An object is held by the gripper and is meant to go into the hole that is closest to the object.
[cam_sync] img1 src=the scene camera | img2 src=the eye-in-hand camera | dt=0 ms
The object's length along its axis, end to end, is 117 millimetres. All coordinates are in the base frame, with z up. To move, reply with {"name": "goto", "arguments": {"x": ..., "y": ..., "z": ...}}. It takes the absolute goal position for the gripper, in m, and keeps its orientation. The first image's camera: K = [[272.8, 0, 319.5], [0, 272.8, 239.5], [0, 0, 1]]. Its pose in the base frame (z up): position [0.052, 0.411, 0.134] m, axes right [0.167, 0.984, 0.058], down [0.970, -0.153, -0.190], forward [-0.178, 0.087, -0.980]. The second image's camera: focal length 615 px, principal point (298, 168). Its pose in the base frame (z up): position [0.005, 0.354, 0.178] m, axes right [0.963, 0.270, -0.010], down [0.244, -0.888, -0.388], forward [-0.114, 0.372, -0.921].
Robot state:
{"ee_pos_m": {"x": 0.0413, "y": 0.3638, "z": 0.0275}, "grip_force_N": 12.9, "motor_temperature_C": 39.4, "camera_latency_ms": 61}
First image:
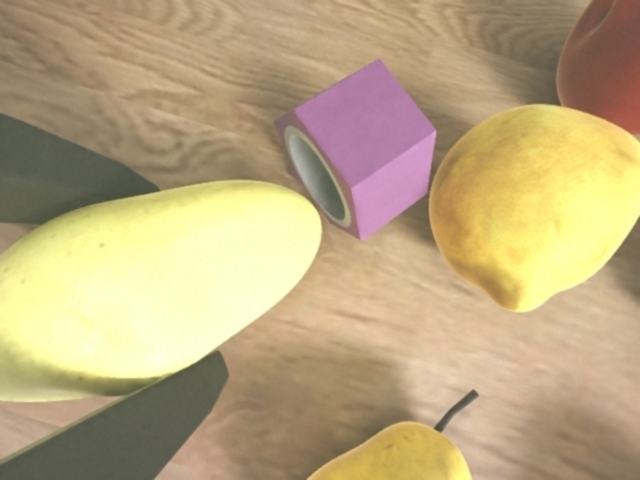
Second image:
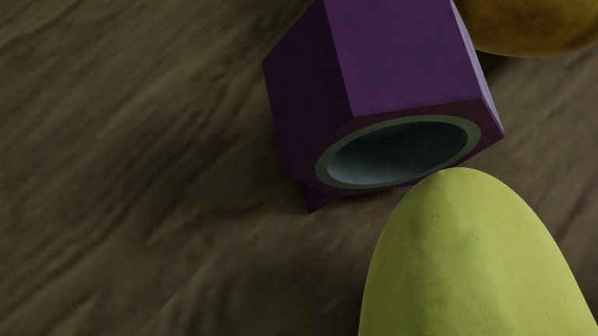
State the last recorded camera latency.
61 ms
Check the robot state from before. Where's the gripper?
{"x": 0.0413, "y": 0.3638, "z": 0.0275}
